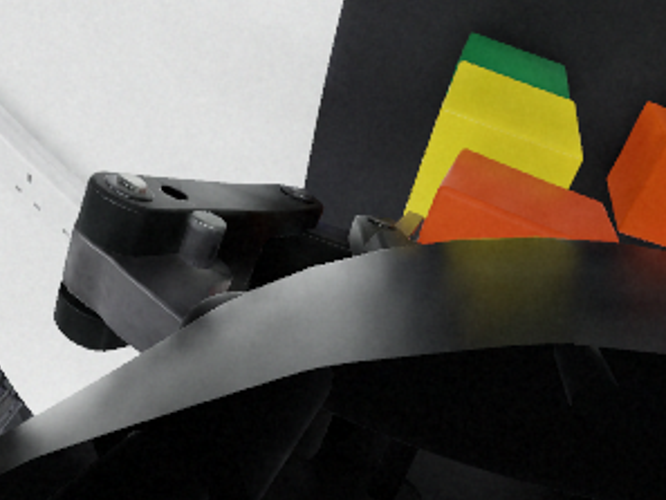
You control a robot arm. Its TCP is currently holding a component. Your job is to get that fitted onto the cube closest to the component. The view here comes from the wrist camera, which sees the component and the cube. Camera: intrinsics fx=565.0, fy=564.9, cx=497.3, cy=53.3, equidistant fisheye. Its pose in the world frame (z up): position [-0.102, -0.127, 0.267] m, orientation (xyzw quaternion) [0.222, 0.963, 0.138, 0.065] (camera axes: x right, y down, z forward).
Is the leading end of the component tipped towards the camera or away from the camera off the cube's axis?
Away
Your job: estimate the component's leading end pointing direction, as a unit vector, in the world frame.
[0.12, 0.23, -0.96]
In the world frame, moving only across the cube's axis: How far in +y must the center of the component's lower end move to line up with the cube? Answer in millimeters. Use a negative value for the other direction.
-13
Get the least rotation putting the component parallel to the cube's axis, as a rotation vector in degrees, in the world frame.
[-14, 7, 0]
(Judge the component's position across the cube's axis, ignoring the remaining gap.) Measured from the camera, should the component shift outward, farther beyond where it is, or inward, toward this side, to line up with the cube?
Inward
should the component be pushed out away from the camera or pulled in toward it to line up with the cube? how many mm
pulled in toward the camera, 11 mm
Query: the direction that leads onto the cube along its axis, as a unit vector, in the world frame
[0.00, 0.00, -1.00]
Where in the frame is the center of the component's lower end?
[504, 241]
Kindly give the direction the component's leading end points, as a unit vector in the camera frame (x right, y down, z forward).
[0.06, -0.03, 1.00]
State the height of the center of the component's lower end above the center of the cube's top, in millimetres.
11 mm
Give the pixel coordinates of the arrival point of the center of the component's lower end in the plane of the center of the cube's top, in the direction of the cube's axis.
[506, 222]
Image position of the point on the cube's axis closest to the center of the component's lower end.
[485, 212]
